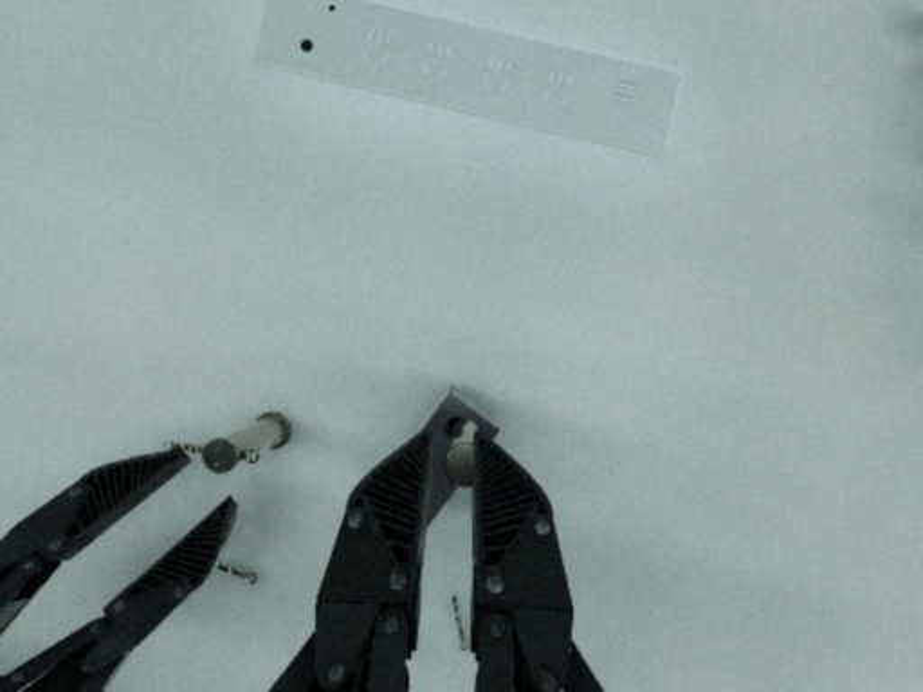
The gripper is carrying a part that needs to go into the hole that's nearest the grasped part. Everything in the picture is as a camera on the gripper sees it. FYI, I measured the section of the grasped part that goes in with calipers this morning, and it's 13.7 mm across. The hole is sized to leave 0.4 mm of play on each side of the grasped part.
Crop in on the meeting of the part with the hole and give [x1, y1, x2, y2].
[360, 360, 550, 550]
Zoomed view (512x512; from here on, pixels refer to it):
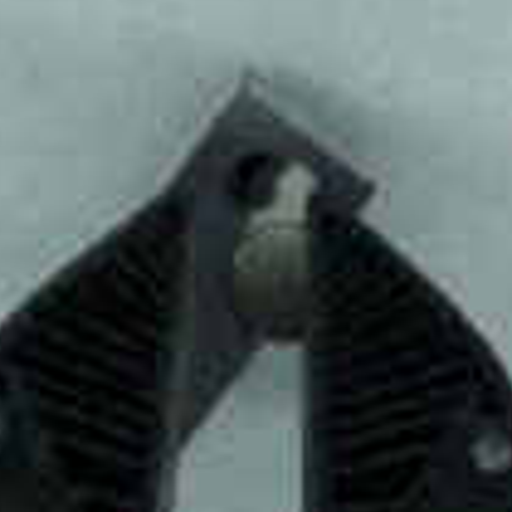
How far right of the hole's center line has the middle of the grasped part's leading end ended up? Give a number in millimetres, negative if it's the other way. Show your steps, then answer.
Leading end at (283, 190), hole at (261, 186)
Gap along the axis ≈ 14.1 mm
Pushed straight in, it lands at (283, 175)
Its miss has a component of 21.6 px right
Scale that way ≈ 4.61 px/mm
Offset = 21.6 / 4.61 = 4.7 mm
So: 4.7
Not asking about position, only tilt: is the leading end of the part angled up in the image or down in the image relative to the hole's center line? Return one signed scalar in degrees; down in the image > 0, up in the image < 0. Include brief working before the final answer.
Leading end at (283, 190)
50 mm back along its center line: (285, 259)
If it were straight, that would be at (285, 261)
The difference has a component of 2.0 px up in the image
At about 6.24 px/mm, that's 2.0 / 6.24 = 0.3 mm
Its tail end leans asin(0.3 / 50) = 0° that way
So: 0
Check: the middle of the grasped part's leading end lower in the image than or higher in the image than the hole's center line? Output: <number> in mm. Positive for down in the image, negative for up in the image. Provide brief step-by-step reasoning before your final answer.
Leading end at (283, 190), hole at (261, 186)
Gap along the axis ≈ 14.1 mm
Pushed straight in, it lands at (283, 175)
Its miss has a component of 10.8 px up in the image
Scale that way ≈ 4.59 px/mm
Offset = 10.8 / 4.59 = 2.4 mm
So: -2.4
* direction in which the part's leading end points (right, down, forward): [0.00, -0.01, 1.00]
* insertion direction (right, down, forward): [0.00, -0.02, 1.00]
